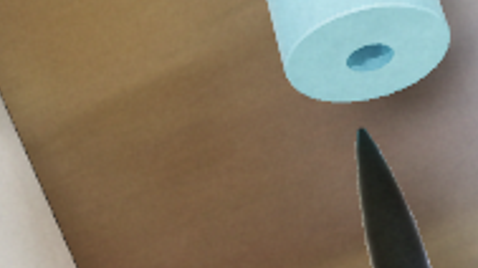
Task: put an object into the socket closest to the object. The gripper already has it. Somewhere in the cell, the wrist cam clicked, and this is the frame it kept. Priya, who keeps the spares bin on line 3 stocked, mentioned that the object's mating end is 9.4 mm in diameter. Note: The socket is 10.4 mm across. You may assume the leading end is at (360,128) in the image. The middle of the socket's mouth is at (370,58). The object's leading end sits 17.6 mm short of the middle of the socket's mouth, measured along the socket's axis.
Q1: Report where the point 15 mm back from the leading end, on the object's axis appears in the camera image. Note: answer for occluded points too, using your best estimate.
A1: (378,188)
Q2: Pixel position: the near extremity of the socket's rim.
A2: (367,45)
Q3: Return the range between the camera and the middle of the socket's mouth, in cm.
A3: 16.0 cm
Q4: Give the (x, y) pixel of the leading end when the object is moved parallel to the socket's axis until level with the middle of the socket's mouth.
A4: (340,55)
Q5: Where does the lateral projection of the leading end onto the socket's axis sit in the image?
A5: (391,129)
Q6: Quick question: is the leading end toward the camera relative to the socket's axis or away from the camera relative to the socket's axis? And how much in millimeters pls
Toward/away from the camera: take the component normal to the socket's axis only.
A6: toward, 4.2 mm
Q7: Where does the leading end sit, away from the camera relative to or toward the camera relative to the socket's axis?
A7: toward
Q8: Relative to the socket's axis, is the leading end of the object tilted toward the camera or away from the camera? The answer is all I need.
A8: away
